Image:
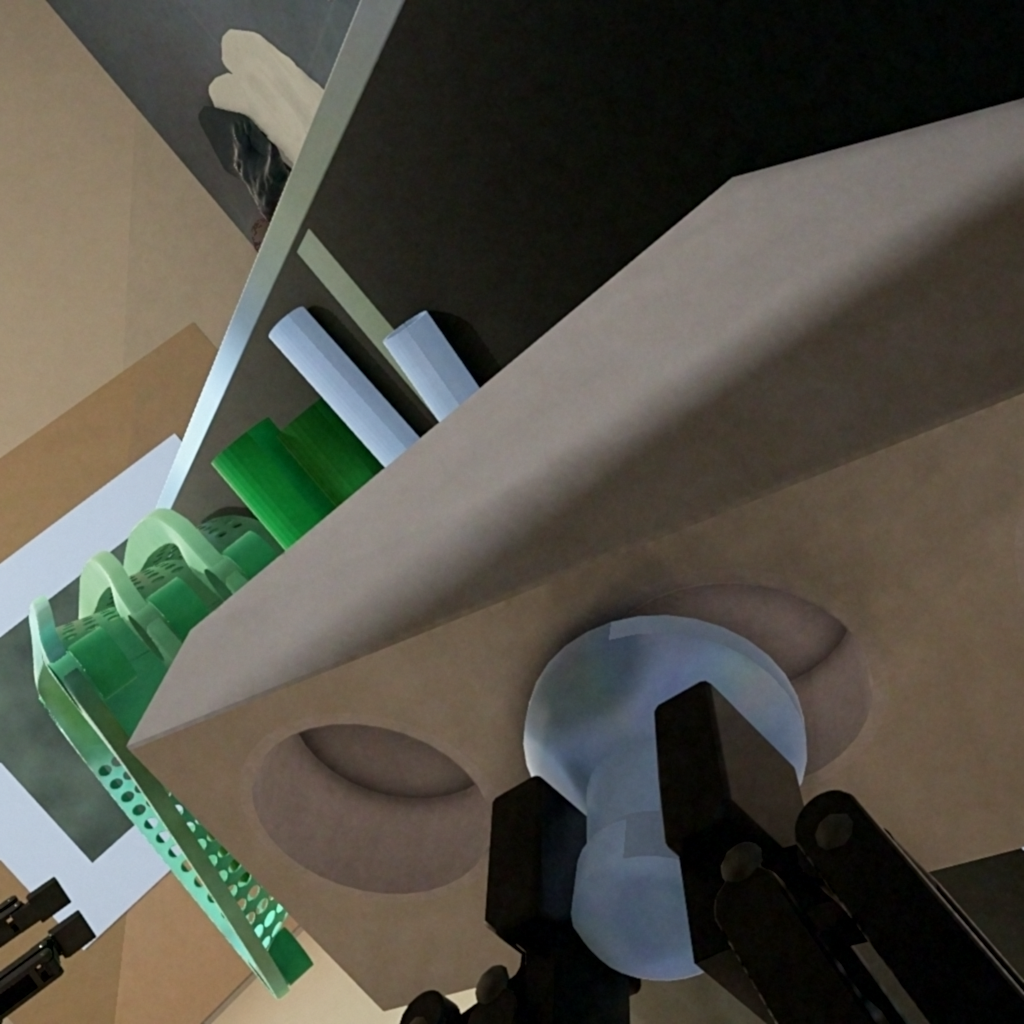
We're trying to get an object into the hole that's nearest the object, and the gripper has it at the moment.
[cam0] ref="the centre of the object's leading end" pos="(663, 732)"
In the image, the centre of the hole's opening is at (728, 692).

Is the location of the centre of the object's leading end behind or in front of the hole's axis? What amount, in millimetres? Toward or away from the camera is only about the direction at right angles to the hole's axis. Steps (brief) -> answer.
Leading end at (663, 732), hole at (728, 692)
Gap along the axis ≈ 4.7 mm
Pushed straight in, it lands at (664, 706)
Its miss has a component of 15.9 px away from the viewer
Scale that way ≈ 5.74 px/mm
Offset = 15.9 / 5.74 = 2.8 mm
=> 2.8 mm behind
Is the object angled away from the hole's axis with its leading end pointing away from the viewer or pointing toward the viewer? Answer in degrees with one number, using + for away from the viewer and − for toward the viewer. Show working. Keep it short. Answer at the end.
If it were straight, the object would be seen about 44° from end-on
It's seen about 37° from end-on
Its rear end leans 44 - 37 = 7° toward the viewer, so its leading end points away from the viewer
=> +7
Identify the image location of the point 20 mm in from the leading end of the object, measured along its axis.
(658, 840)
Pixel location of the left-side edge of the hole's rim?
(590, 688)
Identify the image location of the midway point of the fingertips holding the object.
(642, 780)
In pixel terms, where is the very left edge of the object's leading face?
(527, 727)
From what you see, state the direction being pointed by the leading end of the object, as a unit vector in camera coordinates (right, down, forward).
[0.14, -0.45, 0.88]
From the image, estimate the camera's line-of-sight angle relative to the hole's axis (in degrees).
42
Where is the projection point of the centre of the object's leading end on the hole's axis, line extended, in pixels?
(729, 718)
